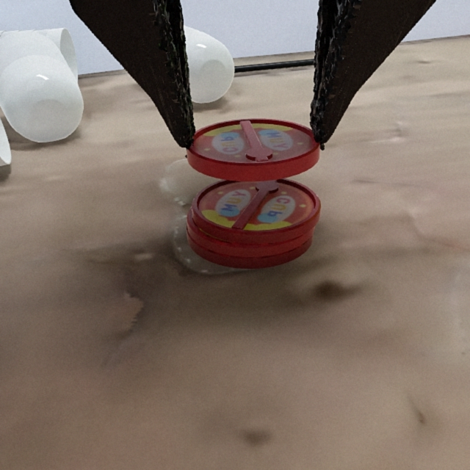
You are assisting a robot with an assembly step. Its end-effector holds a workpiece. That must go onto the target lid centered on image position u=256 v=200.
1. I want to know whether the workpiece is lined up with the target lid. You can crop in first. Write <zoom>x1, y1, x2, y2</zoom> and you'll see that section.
<zoom>130, 20, 410, 300</zoom>
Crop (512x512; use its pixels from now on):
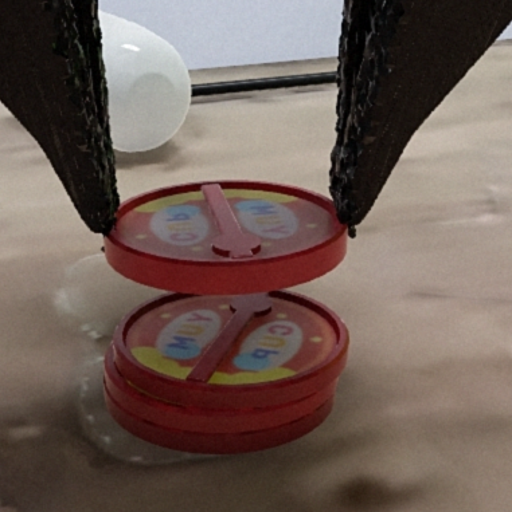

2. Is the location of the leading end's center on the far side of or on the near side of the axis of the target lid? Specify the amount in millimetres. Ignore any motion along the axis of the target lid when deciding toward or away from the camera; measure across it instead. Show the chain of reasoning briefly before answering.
Leading end at (225, 245), target lid at (230, 330)
Gap along the axis ≈ 17.2 mm
Pushed straight on, it lands at (225, 320)
Its miss has a component of 10.0 px to the far side
Scale that way ≈ 2.09 px/mm
Offset = 10.0 / 2.09 = 4.8 mm
=> 4.8 mm to the far side
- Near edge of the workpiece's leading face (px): (225, 295)
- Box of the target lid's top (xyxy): [112, 282, 350, 389]
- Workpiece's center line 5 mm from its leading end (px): (225, 223)
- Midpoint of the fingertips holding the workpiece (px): (224, 218)
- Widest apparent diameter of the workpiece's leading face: 242 px
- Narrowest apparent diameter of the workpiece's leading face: 88 px
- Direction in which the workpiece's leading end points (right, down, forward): [0.03, 0.87, 0.50]
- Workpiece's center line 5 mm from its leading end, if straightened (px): (225, 223)
